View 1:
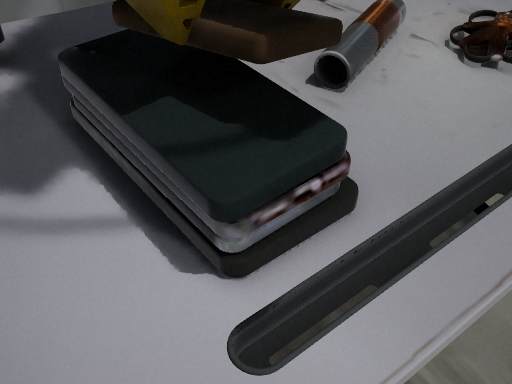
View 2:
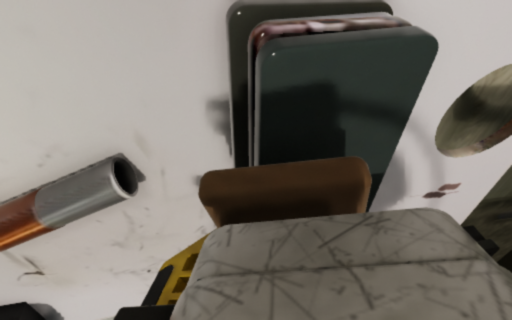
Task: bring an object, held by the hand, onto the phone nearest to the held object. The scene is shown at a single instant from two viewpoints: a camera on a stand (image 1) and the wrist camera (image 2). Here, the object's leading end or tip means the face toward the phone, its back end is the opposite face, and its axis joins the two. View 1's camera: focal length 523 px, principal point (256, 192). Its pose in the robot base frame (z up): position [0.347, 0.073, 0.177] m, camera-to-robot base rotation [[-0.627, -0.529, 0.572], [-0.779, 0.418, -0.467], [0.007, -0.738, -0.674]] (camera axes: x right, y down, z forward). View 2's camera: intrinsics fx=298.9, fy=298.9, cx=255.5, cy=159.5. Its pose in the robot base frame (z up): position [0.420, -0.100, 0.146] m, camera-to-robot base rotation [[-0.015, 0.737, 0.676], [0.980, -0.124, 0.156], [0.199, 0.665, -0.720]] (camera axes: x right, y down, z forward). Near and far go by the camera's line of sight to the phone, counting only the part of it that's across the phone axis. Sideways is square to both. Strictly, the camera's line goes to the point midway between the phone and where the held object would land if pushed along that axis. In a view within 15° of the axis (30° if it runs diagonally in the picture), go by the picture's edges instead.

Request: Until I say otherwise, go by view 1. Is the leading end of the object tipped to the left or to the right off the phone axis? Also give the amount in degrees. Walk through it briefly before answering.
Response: Leading end at (225, 35)
10 mm back along its center line: (225, 13)
If it were straight, that would be at (224, 15)
The difference has a component of 1.7 px to the right
At about 2.14 px/mm, that's 1.7 / 2.14 = 0.8 mm
Its back end leans asin(0.8 / 10) = 5° that way, so its leading end points to the left
=> 5° left
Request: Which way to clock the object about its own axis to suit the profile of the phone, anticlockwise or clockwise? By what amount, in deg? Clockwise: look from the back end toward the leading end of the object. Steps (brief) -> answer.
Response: Across its leading end, its midline runs from (158, 18) to (307, 55)
Matched to the phone, that would run from (173, 17) to (291, 58)
So it's rolled about 12° anticlockwise
=> 12° clockwise
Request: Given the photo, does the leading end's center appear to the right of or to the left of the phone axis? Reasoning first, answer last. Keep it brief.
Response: Leading end at (225, 35), phone at (188, 87)
Gap along the axis ≈ 18.7 mm
Pushed straight on, it lands at (226, 70)
Its miss has a component of 39.1 px to the right
Scale that way ≈ 2.04 px/mm
Offset = 39.1 / 2.04 = 19.2 mm
=> Right
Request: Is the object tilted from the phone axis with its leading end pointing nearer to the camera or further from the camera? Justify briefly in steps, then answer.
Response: If it were straight, the object would be seen about 64° from end-on
It's seen about 78° from end-on
Its back end leans 78 - 64 = 14° further from the camera, so its leading end points nearer to the camera
=> Nearer
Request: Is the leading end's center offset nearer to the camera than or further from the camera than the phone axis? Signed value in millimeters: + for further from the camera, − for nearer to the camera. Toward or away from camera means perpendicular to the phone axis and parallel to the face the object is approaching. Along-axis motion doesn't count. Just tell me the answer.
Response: 15.0
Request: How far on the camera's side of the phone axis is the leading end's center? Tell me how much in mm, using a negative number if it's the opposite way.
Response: -15.0
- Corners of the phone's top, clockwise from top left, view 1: (50, 50), (169, 14), (359, 133), (219, 208)
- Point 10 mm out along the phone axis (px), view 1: (186, 68)
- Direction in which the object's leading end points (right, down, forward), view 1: [-0.06, 0.88, 0.48]
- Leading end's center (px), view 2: (290, 219)
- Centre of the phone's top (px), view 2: (324, 182)
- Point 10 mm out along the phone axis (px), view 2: (331, 196)
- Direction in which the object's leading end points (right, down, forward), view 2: [0.00, -0.78, 0.63]
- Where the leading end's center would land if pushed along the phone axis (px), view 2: (280, 191)
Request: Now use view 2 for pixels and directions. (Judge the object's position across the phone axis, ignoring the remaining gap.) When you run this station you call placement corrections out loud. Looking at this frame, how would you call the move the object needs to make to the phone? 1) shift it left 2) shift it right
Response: 2
